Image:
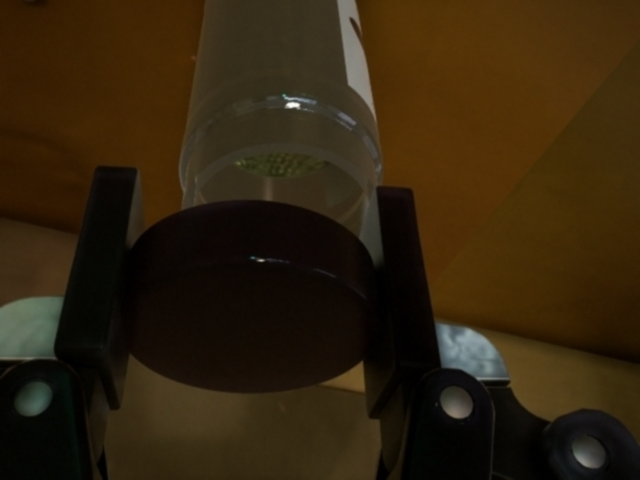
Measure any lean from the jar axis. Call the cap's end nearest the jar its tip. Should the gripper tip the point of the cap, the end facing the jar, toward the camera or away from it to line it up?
Away from it
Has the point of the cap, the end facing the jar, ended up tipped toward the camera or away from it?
Toward the camera
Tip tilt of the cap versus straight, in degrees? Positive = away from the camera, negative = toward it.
-5°
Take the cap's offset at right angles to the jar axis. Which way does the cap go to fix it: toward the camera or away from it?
Toward the camera, 2 mm.
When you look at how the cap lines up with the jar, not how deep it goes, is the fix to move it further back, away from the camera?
No
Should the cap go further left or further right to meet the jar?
right
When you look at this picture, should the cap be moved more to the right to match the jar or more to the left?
right
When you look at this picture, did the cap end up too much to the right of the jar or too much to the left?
left
